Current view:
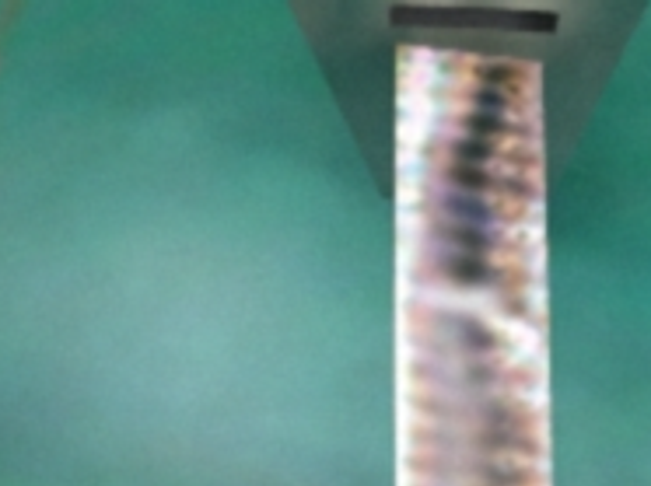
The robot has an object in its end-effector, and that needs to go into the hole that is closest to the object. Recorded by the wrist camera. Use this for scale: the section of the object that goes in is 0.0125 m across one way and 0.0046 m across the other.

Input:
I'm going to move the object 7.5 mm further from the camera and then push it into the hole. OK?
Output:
No. That move goes the wrong way. Swing the object's tail end 3.2° to the left and 5.7° further from the camera, pivoting on its leading end. Roll it 4.8° anticlockwise, as seen from its tail end. Shift the object 7.5 mm nearer to the camera. Then guide it straight in.
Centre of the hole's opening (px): [472, 17]
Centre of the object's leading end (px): [467, 54]
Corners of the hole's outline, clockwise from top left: [384, 4], [561, 12], [555, 33], [388, 26]
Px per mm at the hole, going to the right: 12.9
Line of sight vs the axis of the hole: 70.1°
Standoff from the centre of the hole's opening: 0.9 mm
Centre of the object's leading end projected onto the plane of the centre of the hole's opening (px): [467, 45]
